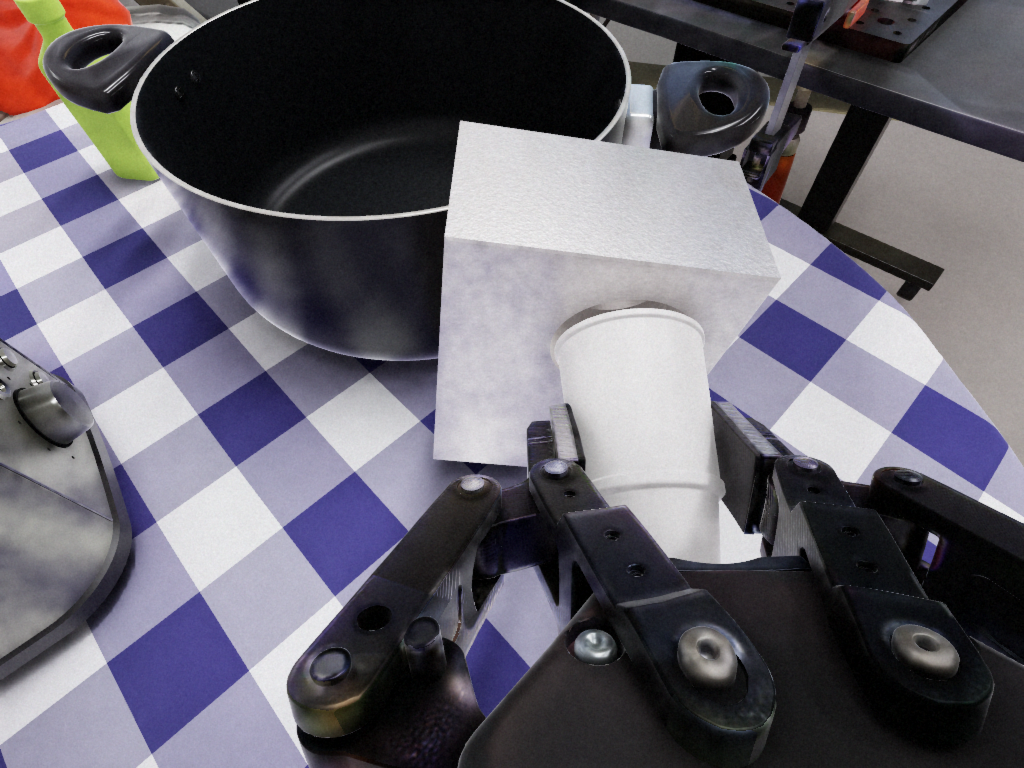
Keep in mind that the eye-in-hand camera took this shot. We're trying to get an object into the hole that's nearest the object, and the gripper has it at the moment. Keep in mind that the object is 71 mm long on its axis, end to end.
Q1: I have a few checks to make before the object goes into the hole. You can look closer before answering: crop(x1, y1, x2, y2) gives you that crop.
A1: crop(400, 160, 830, 590)
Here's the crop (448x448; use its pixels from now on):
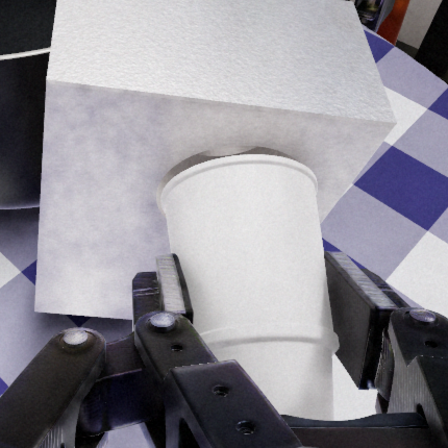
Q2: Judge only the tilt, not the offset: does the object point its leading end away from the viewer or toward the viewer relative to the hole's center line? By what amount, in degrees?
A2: 10° toward
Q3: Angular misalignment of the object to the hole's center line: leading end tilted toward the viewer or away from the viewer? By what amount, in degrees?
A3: 10° toward
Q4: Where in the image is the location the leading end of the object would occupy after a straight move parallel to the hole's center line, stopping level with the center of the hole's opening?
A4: (235, 180)
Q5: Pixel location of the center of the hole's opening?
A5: (232, 196)
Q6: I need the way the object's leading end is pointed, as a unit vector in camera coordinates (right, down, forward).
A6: [-0.02, -0.91, 0.42]
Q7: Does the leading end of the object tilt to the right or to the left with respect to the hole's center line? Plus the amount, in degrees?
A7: 0°
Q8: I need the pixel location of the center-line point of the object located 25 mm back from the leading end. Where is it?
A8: (247, 271)
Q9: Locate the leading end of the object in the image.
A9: (237, 193)
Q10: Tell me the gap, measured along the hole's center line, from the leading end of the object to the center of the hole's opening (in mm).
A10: 5
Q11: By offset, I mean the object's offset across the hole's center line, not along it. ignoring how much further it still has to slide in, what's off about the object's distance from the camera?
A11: it's too close
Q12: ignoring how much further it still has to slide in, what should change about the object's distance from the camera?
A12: make it farther
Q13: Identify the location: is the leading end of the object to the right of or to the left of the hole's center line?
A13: right
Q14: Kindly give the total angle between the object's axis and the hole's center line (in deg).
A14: 10
